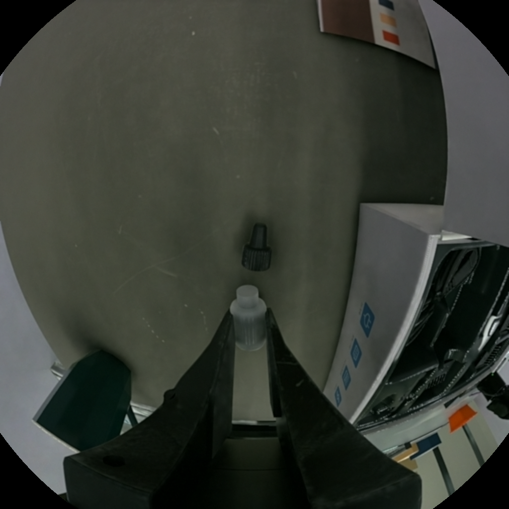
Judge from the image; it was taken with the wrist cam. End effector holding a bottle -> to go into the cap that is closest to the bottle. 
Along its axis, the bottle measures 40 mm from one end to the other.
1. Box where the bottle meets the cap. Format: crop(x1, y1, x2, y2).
crop(190, 240, 320, 370)
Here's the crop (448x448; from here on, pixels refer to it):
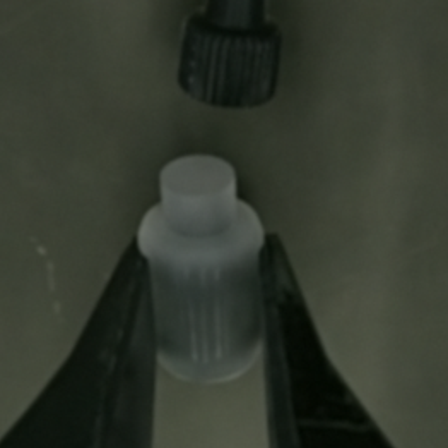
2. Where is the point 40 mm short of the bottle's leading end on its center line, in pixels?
[206, 348]
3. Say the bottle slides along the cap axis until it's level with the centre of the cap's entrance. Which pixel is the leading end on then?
[205, 105]
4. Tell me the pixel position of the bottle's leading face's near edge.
[194, 196]
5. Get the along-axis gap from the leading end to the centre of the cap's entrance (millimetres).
12.5 mm
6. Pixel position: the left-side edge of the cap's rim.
[186, 82]
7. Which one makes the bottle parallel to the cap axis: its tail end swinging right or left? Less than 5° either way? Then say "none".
left
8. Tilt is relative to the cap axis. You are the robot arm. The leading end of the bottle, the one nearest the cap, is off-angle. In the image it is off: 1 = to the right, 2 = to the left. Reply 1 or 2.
2
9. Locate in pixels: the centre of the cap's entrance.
[226, 87]
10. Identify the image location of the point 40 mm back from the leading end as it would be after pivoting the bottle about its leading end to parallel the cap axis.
[178, 348]
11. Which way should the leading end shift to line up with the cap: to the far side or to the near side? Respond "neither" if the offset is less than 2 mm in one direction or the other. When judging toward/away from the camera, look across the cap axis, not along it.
far side
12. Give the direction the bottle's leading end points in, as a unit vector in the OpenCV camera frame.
[-0.03, -0.91, -0.40]
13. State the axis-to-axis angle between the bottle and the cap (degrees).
8°
